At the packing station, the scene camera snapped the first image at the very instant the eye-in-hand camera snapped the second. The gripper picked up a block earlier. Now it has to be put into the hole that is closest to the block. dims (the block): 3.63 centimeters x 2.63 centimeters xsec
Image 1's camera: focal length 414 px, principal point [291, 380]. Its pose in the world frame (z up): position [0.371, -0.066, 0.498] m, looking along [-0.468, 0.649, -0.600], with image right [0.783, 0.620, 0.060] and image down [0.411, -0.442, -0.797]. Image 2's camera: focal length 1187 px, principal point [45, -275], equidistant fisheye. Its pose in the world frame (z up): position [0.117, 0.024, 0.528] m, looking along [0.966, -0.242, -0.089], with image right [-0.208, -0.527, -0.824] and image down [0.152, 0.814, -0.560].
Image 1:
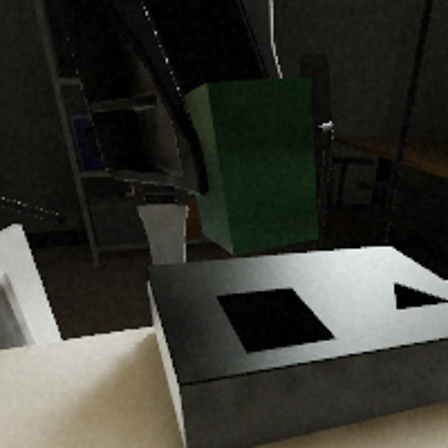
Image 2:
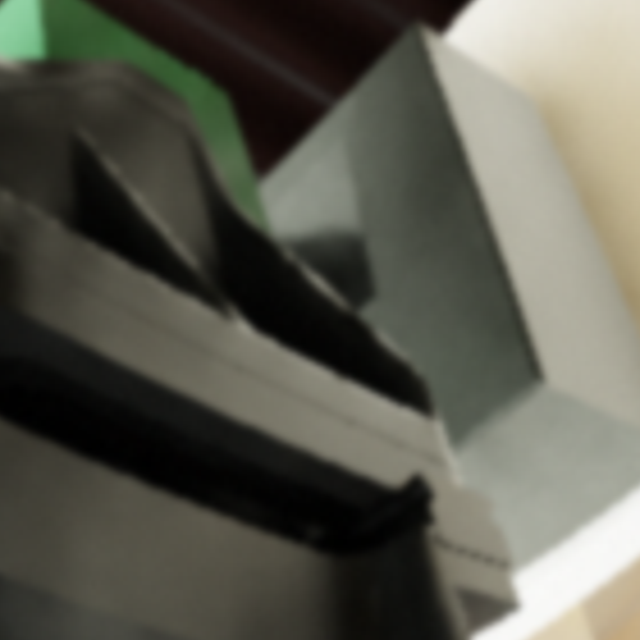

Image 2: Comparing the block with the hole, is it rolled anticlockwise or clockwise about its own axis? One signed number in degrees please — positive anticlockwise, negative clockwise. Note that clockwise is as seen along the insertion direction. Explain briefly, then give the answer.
Across its leading end, its midline runs from [129, 274] to [251, 168]
Matched to the hole, that would run from [129, 272] to [252, 171]
So it's rolled about 3° anticlockwise
Answer: 3
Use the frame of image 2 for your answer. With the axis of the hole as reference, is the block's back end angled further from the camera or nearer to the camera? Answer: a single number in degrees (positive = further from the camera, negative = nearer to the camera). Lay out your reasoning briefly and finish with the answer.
If it were straight, the block would be seen about 66° from end-on
It's seen about 56° from end-on
Its back end leans 66 - 56 = 10° nearer to the camera, so its leading end points further from the camera
Answer: -10
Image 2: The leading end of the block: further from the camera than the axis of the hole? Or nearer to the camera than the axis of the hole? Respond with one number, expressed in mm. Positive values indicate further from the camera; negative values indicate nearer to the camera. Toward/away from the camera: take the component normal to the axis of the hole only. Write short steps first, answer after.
Image 2: leading end at [189, 223], hole at [296, 267]
Image 1: leading end at [256, 236], hole at [272, 315]
Let g be the gap along the axis, d the offset away from image 2's camera, and s the offset downward in image 2
s ≈ 1.9 mm
In image 2 it looks 17.0 mm out along the axis: 0.87 g + 0.49 d = 17.0
In image 1 it looks -6.1 mm across the axis (right is positive): 0.8 d + 0.6 s = -6.1
Solving: g = 24.6 mm, d = -9.0 mm
Answer: -9.0
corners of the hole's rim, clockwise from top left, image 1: [215, 295], [291, 287], [337, 339], [246, 353]
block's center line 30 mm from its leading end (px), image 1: [242, 126]
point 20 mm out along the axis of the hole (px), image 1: [274, 259]
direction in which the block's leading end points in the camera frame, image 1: [0.09, 0.85, 0.52]
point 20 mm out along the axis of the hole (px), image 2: [198, 215]
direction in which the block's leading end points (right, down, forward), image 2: [0.77, 0.59, 0.26]
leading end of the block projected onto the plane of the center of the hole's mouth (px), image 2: [314, 291]
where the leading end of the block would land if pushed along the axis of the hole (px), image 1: [255, 305]
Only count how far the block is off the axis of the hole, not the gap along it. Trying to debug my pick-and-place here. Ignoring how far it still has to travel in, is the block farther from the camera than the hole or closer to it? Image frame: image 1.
Farther
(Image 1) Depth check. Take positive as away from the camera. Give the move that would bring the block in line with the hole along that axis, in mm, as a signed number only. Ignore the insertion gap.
-7.0
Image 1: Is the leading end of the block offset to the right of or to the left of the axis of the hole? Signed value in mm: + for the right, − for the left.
-5.9
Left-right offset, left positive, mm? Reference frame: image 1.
5.9 mm
